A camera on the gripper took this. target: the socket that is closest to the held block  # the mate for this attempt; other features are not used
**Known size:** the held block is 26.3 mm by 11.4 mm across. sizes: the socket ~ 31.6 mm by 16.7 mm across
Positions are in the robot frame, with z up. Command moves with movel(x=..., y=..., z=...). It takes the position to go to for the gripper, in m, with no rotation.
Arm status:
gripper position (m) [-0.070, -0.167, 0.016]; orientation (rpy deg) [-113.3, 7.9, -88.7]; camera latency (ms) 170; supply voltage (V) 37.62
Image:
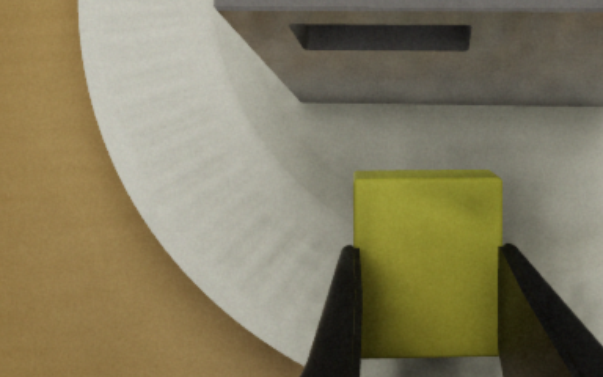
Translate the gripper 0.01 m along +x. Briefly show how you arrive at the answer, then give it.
Now at [-0.070, -0.167, 0.016]
Move by [0.010, 0.000, 0.000]
x: -0.070 + 0.010 = -0.060
y: -0.167 + 0.000 = -0.167
z: 0.016 + 0.000 = 0.016
=> movel(x=-0.060, y=-0.167, z=0.016)
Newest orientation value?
[-113.3, 7.9, -88.7]
